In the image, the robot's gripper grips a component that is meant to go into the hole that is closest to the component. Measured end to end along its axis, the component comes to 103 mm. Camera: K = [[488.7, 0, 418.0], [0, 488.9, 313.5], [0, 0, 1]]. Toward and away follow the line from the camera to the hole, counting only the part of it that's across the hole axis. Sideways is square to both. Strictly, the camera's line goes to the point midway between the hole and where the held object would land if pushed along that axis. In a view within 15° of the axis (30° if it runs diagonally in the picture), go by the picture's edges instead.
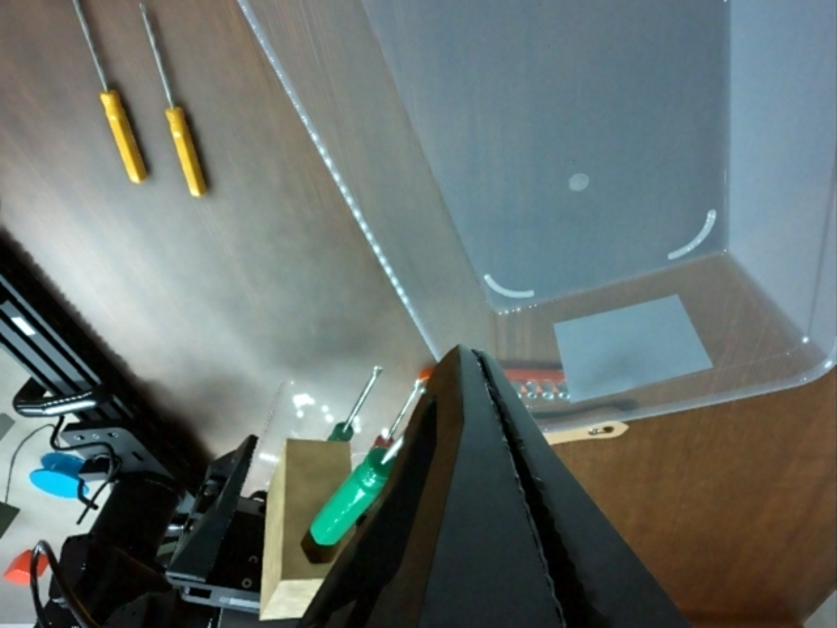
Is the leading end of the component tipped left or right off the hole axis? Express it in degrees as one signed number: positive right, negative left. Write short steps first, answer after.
Leading end at (323, 531)
50 mm back along its center line: (380, 464)
If it were straight, that would be at (363, 465)
The difference has a component of 14.4 px right
At about 3.32 px/mm, that's 14.4 / 3.32 = 4.3 mm
Its tail end leans asin(4.3 / 50) = 5° that way, so its leading end points left
Final answer: -5
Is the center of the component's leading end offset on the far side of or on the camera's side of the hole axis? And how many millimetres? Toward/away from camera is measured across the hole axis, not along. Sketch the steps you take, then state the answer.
Leading end at (323, 531), hole at (320, 543)
Gap along the axis ≈ 14.4 mm
Pushed straight in, it lands at (314, 546)
Its miss has a component of 6.1 px towards the camera
Scale that way ≈ 2.68 px/mm
Offset = 6.1 / 2.68 = 2.3 mm
Final answer: 2.3 mm to the camera's side
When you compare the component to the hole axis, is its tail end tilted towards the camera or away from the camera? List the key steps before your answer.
If it were straight, the component would be seen about 25° from end-on
It's seen about 29° from end-on
Its tail end leans 29 - 25 = 4° away from the camera, so its leading end points towards the camera
Final answer: away
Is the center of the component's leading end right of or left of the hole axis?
left
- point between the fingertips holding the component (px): (459, 357)
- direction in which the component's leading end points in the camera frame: [-0.46, 0.67, 0.58]
